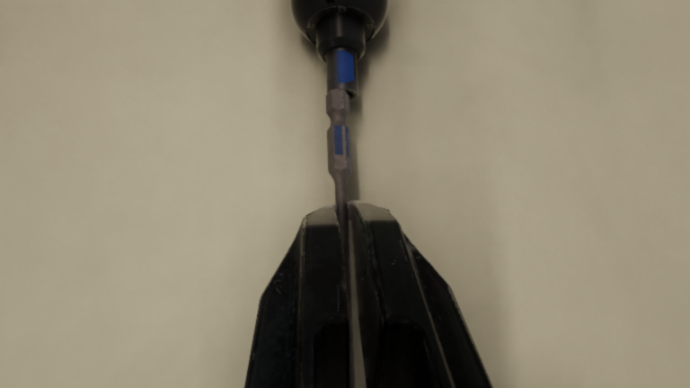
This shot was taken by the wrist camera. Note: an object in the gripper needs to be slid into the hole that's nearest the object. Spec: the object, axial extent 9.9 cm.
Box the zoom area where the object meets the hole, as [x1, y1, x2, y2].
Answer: [250, 60, 410, 220]
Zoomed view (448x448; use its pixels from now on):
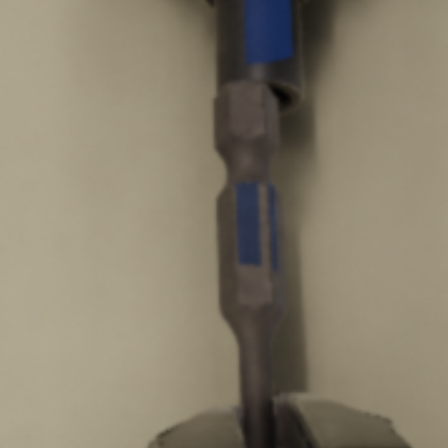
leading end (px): x=245, y=91
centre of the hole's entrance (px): x=260, y=101
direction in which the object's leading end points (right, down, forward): [-0.04, -0.97, 0.25]
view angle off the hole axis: 64°
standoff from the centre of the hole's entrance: 3.0 mm
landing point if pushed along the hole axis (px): x=244, y=66
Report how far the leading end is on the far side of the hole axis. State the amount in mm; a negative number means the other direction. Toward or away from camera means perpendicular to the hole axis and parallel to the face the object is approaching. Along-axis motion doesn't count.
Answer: -8.5
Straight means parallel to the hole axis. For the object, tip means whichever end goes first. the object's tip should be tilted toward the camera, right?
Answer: yes
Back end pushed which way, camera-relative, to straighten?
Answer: Away from the camera.
